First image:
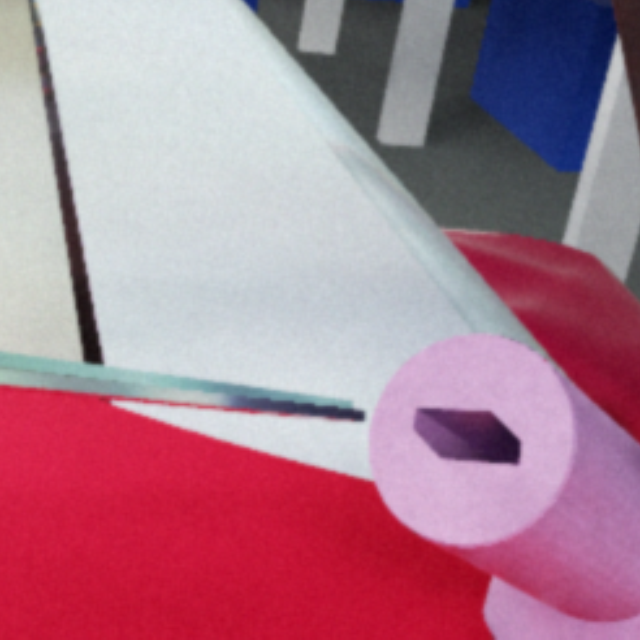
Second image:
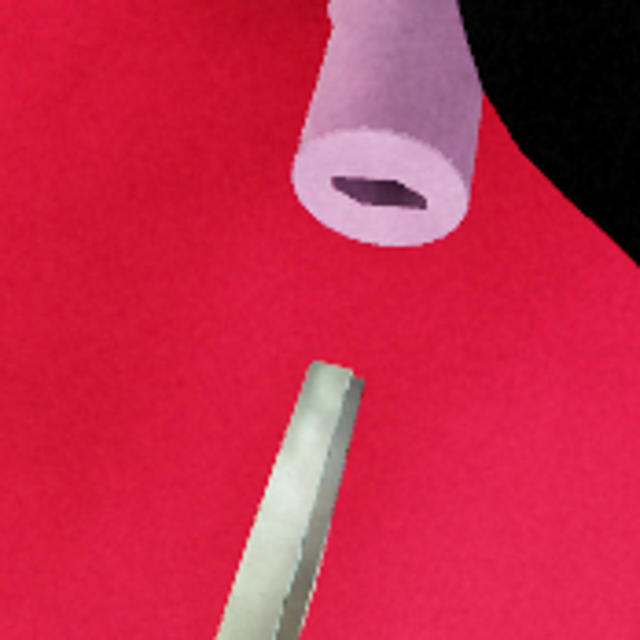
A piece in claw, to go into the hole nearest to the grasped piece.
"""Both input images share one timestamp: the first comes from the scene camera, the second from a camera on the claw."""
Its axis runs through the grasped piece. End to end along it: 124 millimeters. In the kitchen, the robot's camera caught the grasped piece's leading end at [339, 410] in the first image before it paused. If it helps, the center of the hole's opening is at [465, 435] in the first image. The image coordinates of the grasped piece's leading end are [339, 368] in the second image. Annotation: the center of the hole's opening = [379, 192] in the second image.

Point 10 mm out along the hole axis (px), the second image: [365, 253]

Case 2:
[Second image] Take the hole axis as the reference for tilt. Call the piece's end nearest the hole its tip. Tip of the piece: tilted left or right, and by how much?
Right by 3.5°

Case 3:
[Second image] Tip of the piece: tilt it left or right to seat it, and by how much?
Left by 3.5°
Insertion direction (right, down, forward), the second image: [0.24, -0.91, 0.33]
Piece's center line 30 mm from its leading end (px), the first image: [97, 382]
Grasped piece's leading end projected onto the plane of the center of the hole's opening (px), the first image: [447, 479]

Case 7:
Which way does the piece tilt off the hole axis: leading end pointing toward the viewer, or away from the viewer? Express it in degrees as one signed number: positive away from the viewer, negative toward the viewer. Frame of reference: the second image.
-14.9
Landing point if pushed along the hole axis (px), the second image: [373, 215]
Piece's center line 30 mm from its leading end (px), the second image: [267, 608]
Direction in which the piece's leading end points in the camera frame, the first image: [0.72, 0.20, 0.66]

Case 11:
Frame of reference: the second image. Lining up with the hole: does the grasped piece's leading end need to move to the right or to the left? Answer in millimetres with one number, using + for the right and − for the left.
0.1
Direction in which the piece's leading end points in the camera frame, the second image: [0.29, -0.95, 0.07]

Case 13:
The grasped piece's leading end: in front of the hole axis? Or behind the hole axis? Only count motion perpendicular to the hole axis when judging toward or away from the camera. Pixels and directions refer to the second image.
Behind

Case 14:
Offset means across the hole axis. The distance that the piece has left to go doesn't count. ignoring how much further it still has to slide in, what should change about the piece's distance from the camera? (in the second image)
make it closer

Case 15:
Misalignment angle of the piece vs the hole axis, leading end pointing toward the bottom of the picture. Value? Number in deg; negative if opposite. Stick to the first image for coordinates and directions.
-11.0

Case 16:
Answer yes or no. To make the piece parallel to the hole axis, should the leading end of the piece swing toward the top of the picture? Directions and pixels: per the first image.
No
